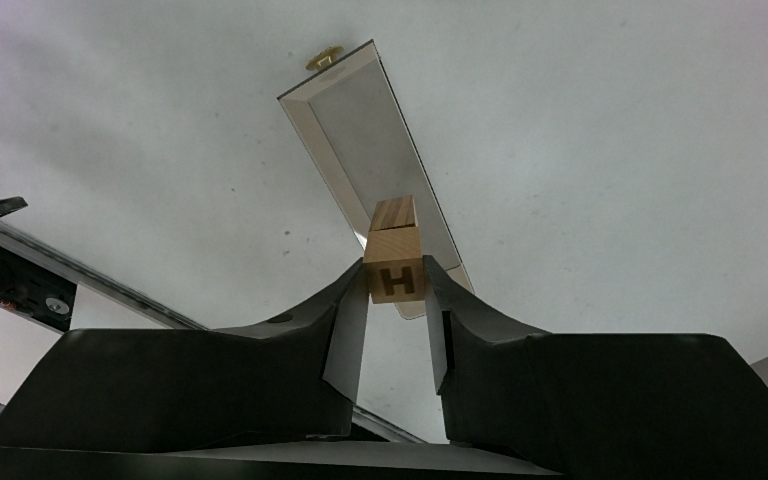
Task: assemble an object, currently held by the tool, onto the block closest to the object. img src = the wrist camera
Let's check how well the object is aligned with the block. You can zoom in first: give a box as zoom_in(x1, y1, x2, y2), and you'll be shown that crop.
zoom_in(330, 190, 450, 310)
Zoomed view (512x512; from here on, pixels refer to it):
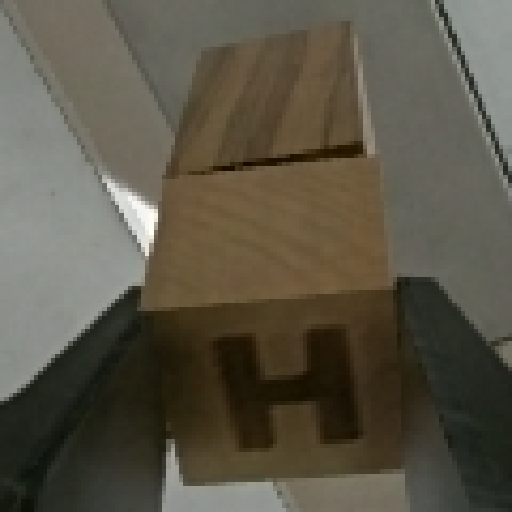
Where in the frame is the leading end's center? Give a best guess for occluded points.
(284, 252)
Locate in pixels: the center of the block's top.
(282, 248)
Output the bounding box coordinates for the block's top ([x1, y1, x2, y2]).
[161, 139, 399, 347]
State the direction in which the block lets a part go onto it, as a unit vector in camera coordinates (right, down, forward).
[0.07, -0.44, 0.89]
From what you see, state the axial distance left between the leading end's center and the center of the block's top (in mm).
4.2
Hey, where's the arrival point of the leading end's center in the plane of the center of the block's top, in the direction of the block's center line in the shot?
(285, 239)
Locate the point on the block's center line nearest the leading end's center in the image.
(282, 262)
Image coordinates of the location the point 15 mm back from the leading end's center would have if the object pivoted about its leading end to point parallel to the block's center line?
(281, 307)
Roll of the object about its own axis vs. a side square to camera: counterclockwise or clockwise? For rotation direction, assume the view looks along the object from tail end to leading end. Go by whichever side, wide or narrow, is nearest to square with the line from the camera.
counterclockwise
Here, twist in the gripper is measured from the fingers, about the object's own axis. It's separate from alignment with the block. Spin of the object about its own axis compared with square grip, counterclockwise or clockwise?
counterclockwise
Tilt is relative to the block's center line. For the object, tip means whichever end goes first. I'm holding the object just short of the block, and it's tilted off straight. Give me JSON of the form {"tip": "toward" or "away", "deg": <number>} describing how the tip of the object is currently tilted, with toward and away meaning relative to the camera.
{"tip": "toward", "deg": 7}
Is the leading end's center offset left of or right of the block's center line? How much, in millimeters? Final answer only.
0.3 mm right
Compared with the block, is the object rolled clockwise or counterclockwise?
clockwise
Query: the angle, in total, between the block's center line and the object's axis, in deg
7
